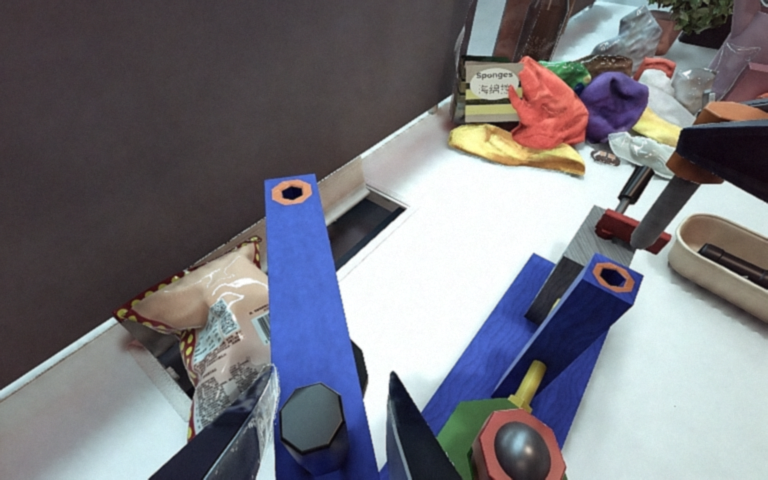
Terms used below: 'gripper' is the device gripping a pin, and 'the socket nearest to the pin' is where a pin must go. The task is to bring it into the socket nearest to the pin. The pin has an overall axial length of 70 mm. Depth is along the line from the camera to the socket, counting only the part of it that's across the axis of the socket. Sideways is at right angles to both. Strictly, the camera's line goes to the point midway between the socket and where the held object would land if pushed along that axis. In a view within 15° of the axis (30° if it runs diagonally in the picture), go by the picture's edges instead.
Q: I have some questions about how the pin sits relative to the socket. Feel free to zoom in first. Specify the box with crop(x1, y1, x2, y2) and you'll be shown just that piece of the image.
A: crop(580, 190, 740, 350)
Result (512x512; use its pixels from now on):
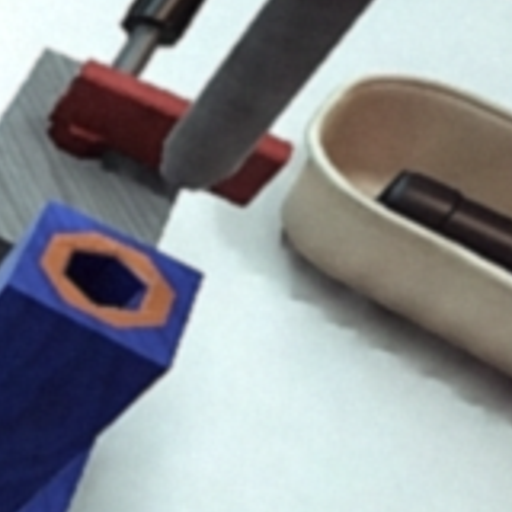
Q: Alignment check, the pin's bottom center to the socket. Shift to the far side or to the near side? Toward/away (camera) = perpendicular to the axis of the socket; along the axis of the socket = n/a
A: near side
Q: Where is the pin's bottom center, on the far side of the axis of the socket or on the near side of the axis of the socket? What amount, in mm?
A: far side, 5 mm
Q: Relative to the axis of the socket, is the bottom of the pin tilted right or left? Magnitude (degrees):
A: right, 3 degrees
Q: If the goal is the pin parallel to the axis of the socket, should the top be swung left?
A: no
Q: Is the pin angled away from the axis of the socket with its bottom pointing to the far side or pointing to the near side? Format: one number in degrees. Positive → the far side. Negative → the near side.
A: 0
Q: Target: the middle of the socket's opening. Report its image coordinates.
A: [106, 277]
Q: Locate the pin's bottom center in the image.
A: [183, 177]
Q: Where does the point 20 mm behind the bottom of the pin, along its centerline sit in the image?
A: [255, 82]
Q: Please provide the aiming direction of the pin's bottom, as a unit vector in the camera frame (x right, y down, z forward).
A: [0.00, 0.72, 0.70]
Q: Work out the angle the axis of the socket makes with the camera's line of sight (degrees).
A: 50 degrees
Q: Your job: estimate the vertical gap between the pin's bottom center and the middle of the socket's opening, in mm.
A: 21 mm
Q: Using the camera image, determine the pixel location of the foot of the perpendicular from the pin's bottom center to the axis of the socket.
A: [178, 197]
